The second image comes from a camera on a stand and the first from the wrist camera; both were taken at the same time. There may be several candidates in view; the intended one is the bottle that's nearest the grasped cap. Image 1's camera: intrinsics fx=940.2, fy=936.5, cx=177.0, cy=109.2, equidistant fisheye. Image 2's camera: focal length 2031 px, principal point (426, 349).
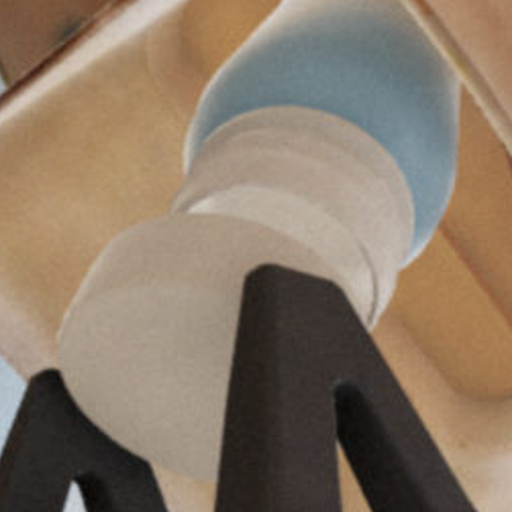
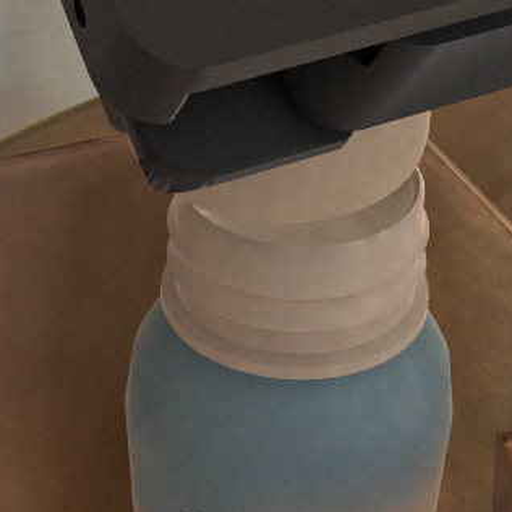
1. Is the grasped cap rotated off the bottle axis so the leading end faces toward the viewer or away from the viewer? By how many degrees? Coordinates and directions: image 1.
toward, 6°
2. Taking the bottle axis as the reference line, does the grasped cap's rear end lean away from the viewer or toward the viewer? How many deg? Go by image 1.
away, 6°
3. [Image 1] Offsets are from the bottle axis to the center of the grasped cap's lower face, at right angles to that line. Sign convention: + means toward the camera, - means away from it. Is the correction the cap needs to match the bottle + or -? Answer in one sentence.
The correction is +.
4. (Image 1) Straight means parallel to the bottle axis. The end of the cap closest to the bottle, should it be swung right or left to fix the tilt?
It should be swung right.
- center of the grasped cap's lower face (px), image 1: (226, 324)
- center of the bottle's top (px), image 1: (266, 283)
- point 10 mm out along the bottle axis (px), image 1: (247, 324)
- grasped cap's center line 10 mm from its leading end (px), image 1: (206, 376)
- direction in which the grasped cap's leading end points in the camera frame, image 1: [0.30, -0.53, 0.79]
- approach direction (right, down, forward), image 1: [0.33, -0.42, 0.84]
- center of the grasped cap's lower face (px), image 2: (277, 124)
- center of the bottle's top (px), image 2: (301, 178)
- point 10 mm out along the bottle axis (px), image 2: (304, 116)
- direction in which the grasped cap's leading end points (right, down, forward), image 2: [-0.08, 0.71, 0.70]
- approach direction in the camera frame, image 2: [-0.08, 0.79, 0.61]
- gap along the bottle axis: 9.0 mm
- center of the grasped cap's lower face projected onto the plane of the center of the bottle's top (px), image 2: (275, 179)
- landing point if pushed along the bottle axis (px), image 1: (244, 288)
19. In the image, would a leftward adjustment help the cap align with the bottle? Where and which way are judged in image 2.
No
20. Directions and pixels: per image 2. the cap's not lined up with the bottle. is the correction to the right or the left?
to the right
